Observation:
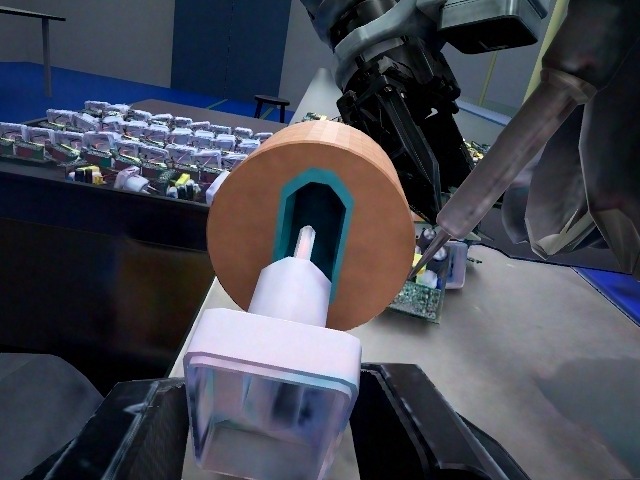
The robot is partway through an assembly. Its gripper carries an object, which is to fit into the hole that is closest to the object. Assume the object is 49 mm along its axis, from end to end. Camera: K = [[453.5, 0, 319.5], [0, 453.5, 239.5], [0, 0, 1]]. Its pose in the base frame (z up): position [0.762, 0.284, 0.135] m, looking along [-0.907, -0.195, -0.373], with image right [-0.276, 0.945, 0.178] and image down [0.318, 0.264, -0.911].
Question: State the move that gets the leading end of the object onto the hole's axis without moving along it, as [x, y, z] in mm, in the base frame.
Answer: [-0.1, 0.7, 0.4]
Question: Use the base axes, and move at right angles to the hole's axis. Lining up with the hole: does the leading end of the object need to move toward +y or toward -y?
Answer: +y
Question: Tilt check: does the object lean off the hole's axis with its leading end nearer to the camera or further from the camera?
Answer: Nearer
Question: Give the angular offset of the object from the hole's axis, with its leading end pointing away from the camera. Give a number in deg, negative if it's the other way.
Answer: -20
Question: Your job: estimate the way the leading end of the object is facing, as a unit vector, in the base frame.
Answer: [-0.92, -0.19, 0.33]
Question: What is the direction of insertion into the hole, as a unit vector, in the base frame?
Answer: [-0.98, -0.21, 0.00]
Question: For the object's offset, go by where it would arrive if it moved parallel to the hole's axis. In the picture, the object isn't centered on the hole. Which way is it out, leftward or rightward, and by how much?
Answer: Leftward, 1 mm
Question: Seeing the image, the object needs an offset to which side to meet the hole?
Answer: The right
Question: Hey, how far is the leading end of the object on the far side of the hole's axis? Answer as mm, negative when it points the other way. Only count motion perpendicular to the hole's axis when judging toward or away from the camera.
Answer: 0
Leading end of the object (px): (304, 256)
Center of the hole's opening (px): (309, 246)
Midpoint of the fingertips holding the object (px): (268, 377)
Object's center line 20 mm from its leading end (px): (290, 315)
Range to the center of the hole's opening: 12.4 cm
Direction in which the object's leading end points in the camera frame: [0.13, -0.65, 0.75]
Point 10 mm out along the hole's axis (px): (305, 262)
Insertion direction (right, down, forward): [0.07, -0.37, 0.93]
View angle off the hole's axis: 23°
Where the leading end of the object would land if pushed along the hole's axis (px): (306, 247)
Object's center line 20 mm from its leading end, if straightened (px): (294, 292)
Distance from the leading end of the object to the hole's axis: 1 mm
